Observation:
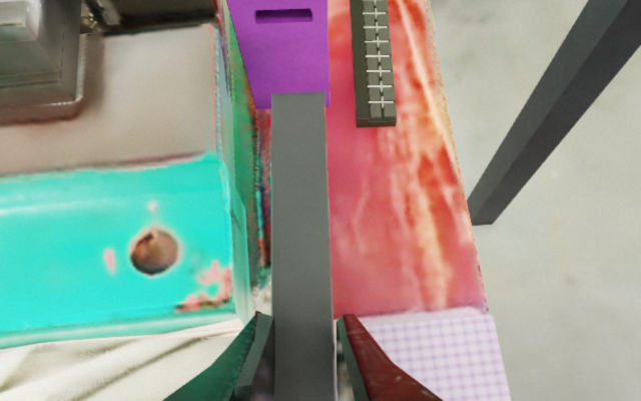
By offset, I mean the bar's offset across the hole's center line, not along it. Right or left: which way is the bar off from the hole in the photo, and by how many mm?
Right, 4.8 mm
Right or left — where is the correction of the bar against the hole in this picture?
Left
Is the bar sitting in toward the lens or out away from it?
out
